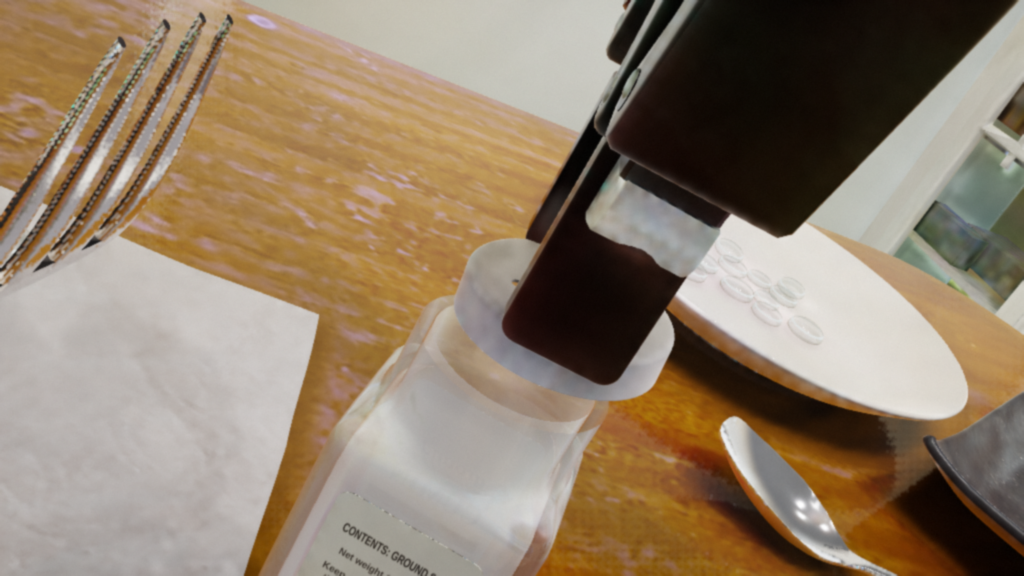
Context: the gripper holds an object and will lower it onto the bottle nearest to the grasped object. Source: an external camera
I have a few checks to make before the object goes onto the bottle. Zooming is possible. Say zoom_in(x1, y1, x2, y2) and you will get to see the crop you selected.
zoom_in(320, 30, 800, 510)
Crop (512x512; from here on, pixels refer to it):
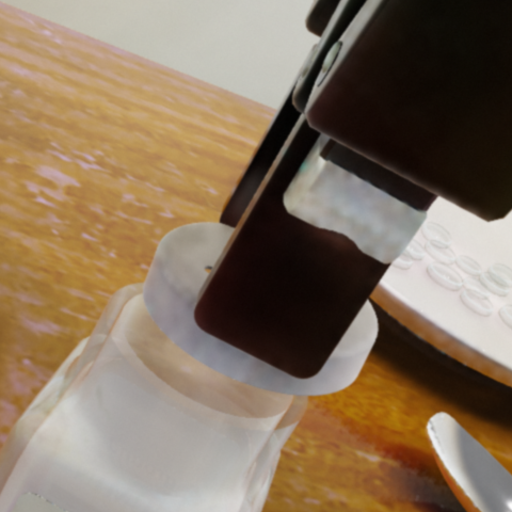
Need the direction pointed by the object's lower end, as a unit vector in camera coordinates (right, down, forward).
[-0.33, 0.83, 0.44]
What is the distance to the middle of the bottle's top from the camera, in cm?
19.0 cm
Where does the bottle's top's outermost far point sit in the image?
(235, 309)
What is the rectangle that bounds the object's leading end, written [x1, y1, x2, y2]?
[142, 260, 359, 396]
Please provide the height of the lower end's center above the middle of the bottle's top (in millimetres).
3 mm
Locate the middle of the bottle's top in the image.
(208, 351)
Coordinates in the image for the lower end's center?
(252, 323)
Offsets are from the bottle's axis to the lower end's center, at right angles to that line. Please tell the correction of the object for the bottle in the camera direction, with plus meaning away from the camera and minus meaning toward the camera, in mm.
-12 mm
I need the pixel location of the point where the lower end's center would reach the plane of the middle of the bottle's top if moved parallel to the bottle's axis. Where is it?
(245, 336)
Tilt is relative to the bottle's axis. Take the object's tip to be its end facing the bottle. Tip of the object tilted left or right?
Right
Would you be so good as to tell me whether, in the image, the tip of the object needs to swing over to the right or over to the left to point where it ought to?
It needs to swing 7° over to the left.
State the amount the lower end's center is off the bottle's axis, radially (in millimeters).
12 mm
